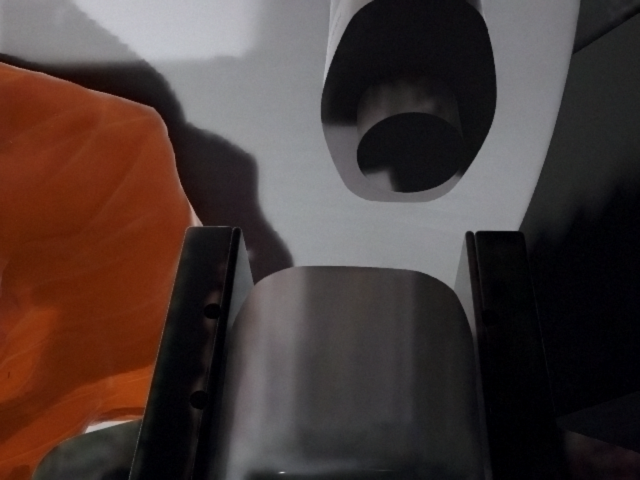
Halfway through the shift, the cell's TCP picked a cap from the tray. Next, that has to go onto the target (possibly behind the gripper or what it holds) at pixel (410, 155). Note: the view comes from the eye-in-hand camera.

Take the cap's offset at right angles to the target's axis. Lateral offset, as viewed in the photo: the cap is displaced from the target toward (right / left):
Left
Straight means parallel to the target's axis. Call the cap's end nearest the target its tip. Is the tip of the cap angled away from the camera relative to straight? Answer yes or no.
no
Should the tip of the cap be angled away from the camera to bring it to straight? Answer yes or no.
yes
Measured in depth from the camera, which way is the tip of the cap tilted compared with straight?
Toward the camera
